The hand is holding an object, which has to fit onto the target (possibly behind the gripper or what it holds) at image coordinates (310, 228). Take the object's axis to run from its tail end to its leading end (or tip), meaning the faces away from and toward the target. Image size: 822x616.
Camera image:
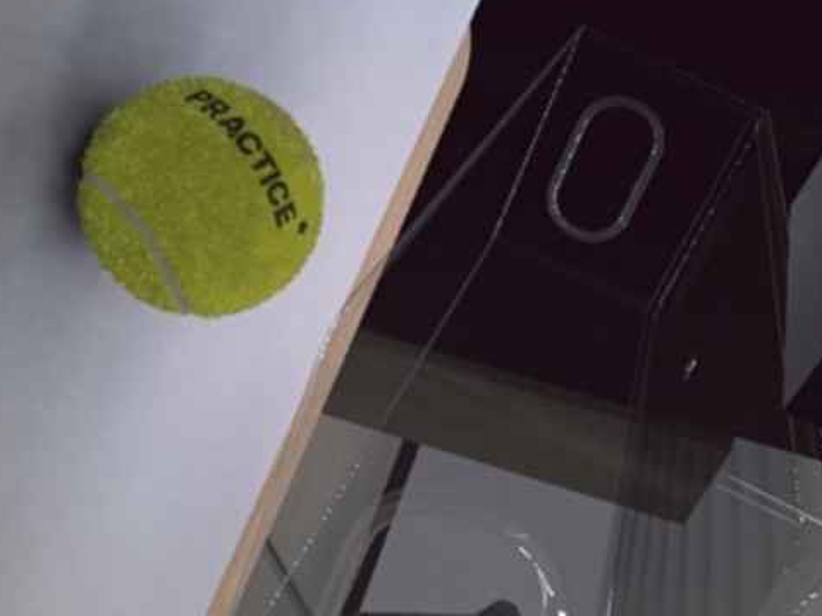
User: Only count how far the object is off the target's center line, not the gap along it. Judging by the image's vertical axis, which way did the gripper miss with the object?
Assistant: Up
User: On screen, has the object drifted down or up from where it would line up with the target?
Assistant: Up
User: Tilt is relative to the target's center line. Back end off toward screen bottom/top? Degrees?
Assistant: Toward screen bottom, 10°
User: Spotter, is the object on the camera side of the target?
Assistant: No
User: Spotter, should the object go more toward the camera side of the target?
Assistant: Yes
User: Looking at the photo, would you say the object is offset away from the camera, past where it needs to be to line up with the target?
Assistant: Yes
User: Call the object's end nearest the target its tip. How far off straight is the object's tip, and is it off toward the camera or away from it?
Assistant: 6°, toward the camera
